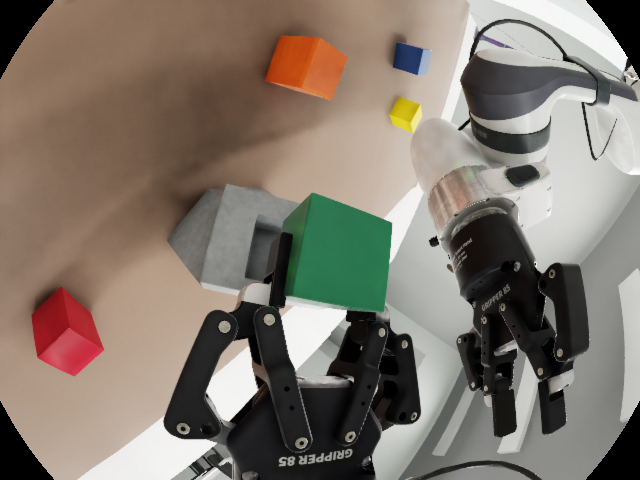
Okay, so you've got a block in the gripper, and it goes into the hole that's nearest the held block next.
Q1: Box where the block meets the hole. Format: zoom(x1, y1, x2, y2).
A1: zoom(160, 170, 380, 390)
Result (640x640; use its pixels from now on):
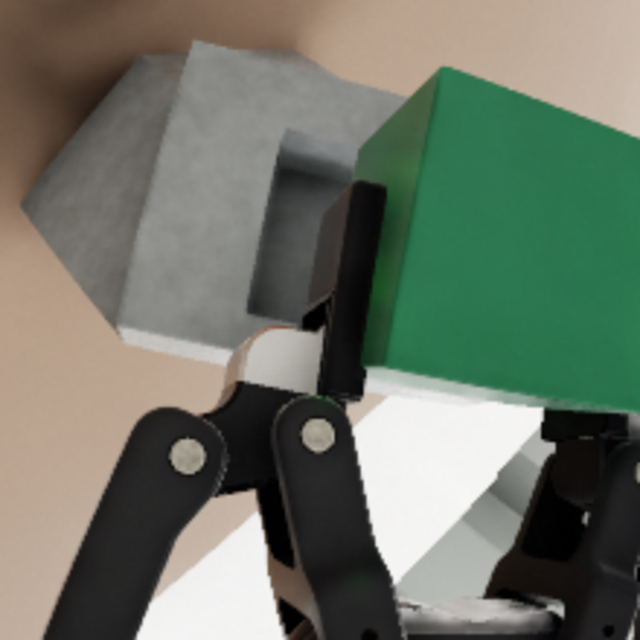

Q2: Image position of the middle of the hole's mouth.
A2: [359, 238]

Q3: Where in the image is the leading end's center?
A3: [439, 280]

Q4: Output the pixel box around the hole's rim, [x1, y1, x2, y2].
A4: [245, 127, 459, 351]

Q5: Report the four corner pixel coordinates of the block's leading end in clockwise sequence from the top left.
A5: [358, 146], [548, 205], [518, 406], [311, 366]

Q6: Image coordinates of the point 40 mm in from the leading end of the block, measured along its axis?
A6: [529, 253]

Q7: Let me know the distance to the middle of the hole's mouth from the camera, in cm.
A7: 18.5 cm

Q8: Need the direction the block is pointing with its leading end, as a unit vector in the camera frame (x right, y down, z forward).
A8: [-0.41, 0.21, 0.89]

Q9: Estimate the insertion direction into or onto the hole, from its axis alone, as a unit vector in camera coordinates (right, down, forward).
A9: [-0.38, 0.31, 0.87]

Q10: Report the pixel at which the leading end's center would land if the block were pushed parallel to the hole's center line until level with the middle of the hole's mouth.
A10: [399, 305]

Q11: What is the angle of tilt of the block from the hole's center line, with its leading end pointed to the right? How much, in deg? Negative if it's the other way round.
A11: -2

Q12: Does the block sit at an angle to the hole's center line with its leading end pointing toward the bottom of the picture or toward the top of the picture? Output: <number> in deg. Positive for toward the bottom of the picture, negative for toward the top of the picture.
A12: -6

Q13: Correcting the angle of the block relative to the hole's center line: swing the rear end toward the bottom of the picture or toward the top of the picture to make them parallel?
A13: Up

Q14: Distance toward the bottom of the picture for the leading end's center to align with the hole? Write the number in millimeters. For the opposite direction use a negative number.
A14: -16.5

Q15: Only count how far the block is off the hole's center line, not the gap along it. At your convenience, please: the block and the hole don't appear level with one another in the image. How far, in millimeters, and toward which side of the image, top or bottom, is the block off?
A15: Toward the bottom, 16.5 mm

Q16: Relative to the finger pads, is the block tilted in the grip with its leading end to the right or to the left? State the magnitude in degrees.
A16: Right, 3 degrees
